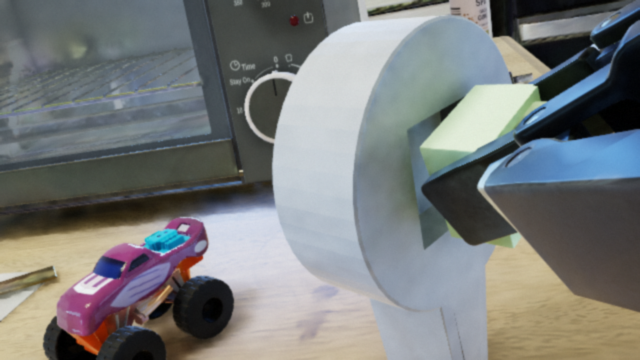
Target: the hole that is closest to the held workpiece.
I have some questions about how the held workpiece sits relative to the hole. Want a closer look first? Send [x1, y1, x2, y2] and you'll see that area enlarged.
[260, 30, 570, 340]
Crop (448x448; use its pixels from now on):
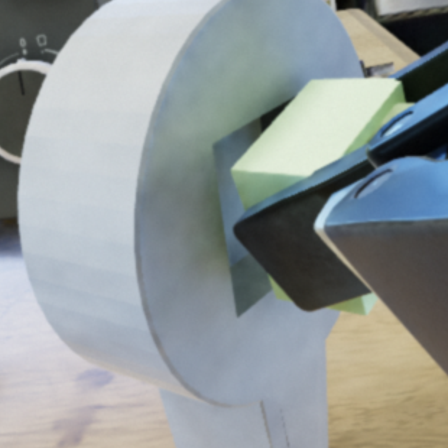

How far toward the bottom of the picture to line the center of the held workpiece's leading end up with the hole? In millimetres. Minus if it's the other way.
2.4

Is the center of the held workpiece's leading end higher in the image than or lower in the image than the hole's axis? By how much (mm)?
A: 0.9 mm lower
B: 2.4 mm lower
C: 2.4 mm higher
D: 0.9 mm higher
C

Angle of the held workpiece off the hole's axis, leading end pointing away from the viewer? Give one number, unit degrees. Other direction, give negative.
1.2

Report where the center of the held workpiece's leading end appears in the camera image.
[293, 188]

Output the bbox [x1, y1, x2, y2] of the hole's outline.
[212, 85, 328, 318]

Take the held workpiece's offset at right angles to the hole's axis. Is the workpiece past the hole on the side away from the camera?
No

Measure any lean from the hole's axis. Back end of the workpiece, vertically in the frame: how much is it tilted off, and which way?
1.6°, up

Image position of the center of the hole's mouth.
[276, 198]

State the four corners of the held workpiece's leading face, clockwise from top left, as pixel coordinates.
[311, 78], [347, 204], [276, 299], [229, 169]

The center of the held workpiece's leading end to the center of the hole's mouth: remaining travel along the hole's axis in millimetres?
4.8 mm

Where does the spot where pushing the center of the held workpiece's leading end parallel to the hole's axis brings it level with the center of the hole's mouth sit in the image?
[272, 186]

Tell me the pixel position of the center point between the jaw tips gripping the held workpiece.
[317, 207]

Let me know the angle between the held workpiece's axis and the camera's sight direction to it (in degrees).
58.6°

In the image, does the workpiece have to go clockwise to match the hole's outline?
Yes.

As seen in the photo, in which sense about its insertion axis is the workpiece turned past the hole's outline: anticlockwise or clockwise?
anticlockwise
